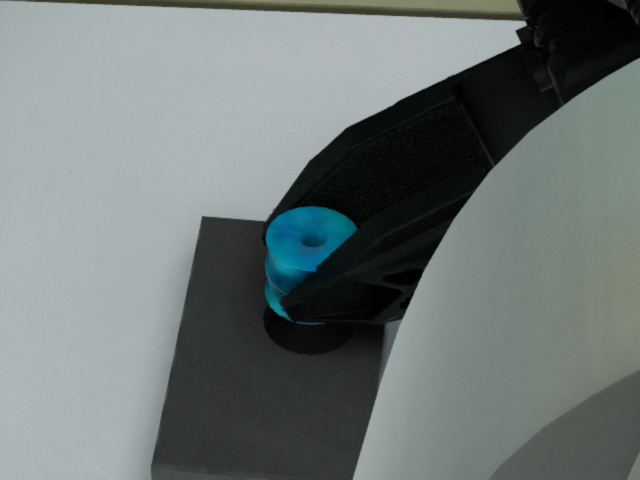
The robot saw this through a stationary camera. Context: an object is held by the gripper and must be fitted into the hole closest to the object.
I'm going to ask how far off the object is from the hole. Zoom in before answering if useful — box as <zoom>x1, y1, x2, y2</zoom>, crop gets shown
<zoom>220, 210, 420, 410</zoom>
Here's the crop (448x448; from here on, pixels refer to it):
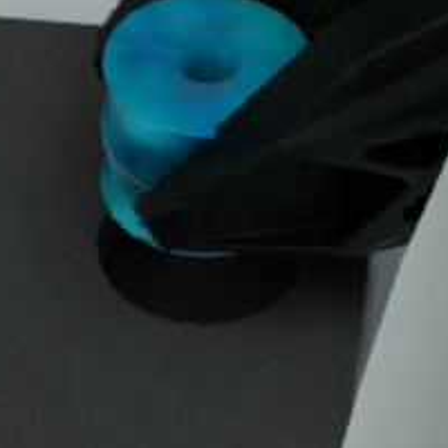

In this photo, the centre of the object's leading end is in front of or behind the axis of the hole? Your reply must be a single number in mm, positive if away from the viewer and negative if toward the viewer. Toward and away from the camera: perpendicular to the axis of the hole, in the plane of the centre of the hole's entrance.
-0.1

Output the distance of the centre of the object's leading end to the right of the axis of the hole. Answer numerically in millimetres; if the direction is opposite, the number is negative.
0.1

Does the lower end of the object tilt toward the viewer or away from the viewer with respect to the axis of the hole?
Toward

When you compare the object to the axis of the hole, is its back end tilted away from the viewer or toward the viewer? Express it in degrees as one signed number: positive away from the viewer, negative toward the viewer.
4

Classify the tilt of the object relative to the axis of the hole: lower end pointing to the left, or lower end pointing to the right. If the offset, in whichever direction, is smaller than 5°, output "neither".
neither

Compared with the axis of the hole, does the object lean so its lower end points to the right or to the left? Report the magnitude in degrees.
2° left
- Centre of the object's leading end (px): [203, 183]
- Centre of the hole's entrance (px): [202, 242]
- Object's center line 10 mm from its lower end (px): [206, 109]
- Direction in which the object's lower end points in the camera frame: [-0.03, 0.73, 0.68]
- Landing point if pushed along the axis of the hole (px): [203, 243]
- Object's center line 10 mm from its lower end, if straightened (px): [203, 115]
